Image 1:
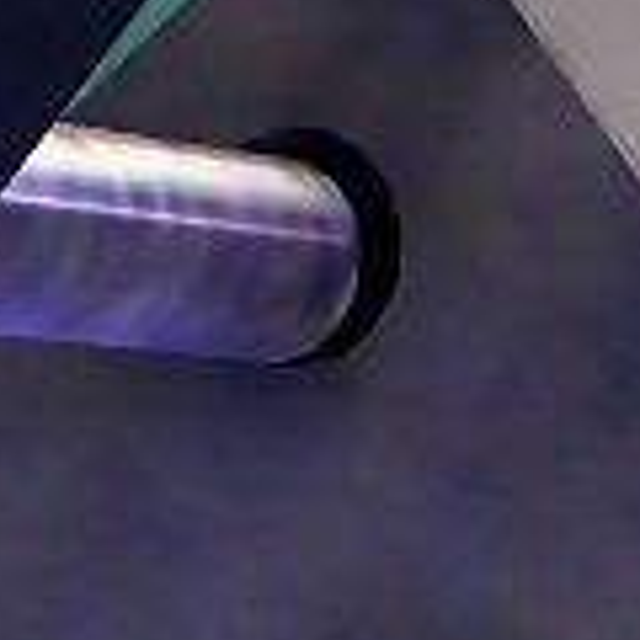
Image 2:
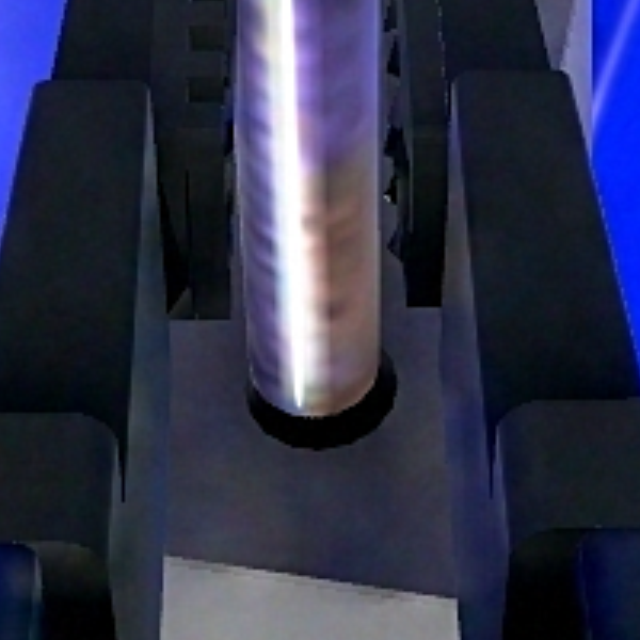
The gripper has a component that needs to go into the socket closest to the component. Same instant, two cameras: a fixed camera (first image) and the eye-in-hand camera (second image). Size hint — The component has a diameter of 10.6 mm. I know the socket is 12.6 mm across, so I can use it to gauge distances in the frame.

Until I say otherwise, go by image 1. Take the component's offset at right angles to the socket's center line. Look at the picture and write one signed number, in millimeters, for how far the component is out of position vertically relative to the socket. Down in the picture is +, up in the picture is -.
+0.8 mm

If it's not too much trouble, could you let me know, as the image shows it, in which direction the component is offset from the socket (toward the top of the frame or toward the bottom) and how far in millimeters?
Toward the bottom of the frame, 0.8 mm

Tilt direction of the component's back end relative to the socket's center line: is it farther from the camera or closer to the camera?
farther
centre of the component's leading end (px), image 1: (280, 260)
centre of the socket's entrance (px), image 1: (295, 247)
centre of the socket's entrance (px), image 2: (321, 385)
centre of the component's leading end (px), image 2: (314, 368)
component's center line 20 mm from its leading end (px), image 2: (308, 202)
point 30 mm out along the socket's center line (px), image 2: (288, 135)
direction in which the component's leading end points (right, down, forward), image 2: [0.02, 0.78, 0.63]
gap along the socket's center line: 1.5 mm
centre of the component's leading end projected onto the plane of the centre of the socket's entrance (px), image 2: (315, 380)
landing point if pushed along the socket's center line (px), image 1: (294, 262)

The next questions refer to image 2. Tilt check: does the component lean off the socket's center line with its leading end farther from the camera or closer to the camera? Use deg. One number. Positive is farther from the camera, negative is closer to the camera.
-1

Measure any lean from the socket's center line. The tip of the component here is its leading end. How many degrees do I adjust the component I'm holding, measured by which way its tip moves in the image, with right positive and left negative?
4°

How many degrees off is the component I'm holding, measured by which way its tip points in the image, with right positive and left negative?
-4°
